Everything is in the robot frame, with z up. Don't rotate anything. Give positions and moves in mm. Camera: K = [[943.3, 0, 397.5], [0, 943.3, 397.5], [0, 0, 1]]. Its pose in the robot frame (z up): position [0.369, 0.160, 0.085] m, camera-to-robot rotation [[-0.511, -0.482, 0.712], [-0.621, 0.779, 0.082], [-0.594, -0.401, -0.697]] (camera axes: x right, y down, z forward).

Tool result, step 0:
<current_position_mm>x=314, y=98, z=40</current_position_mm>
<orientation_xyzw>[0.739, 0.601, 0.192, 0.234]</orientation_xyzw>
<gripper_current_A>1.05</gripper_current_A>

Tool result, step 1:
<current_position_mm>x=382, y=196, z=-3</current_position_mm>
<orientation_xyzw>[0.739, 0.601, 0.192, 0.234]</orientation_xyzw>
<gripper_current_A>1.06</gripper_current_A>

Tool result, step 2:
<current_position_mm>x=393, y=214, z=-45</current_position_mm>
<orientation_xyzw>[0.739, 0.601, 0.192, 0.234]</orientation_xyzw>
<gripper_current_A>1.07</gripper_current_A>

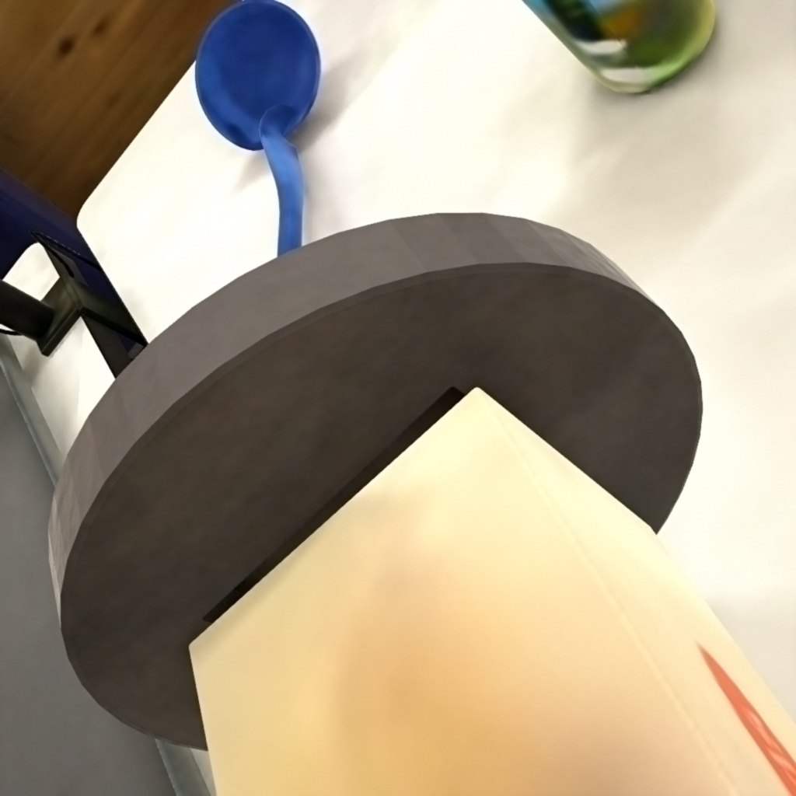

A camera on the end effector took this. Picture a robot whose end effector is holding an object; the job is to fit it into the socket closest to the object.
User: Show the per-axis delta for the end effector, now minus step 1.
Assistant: x=11, y=18, z=-42

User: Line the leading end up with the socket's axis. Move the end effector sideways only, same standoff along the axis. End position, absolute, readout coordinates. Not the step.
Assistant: x=394, y=221, z=-61

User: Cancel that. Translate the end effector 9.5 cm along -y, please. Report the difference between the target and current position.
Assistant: x=0, y=-95, z=0
